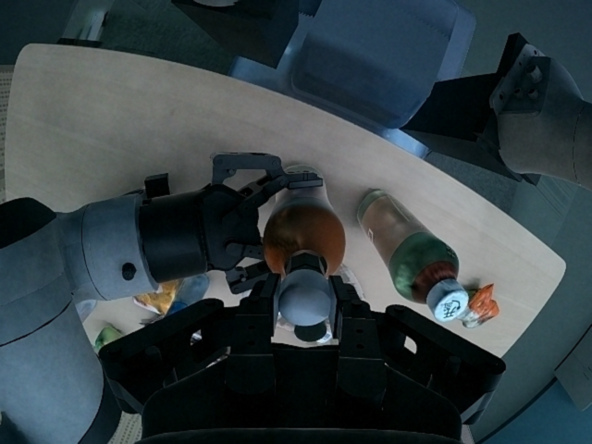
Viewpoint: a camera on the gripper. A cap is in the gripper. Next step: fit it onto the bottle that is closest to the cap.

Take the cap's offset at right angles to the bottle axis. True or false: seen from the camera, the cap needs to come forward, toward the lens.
True
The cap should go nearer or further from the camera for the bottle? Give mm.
Nearer, 2.9 mm.
